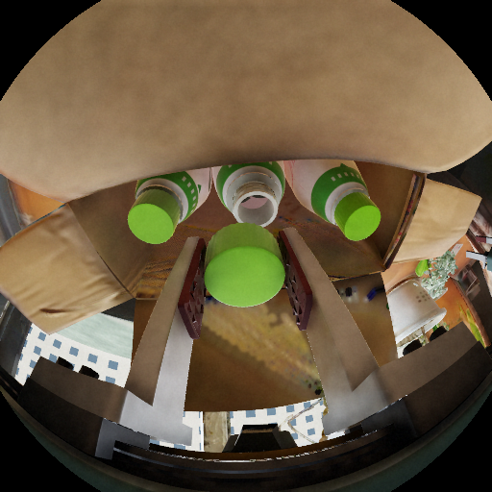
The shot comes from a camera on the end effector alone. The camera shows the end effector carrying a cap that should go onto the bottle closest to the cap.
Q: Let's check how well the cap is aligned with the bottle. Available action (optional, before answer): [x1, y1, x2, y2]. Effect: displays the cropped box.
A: [140, 170, 290, 320]
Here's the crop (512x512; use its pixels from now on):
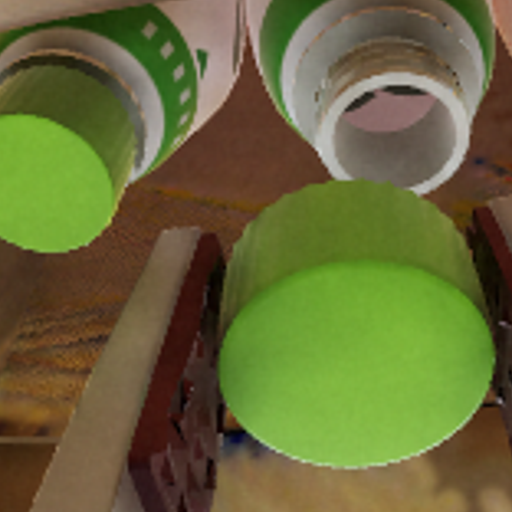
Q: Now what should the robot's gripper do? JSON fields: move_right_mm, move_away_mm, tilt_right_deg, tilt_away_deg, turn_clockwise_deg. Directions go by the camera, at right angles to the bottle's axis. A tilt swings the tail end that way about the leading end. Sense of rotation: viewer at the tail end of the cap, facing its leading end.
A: {"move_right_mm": 9.1, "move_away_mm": 0.1, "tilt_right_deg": -1, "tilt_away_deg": 10, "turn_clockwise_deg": 0}
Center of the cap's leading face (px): [350, 292]
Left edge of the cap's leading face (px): [227, 308]
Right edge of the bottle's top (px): [470, 131]
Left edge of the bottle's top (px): [319, 149]
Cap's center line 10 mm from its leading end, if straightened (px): [354, 353]
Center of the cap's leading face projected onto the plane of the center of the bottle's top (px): [340, 146]
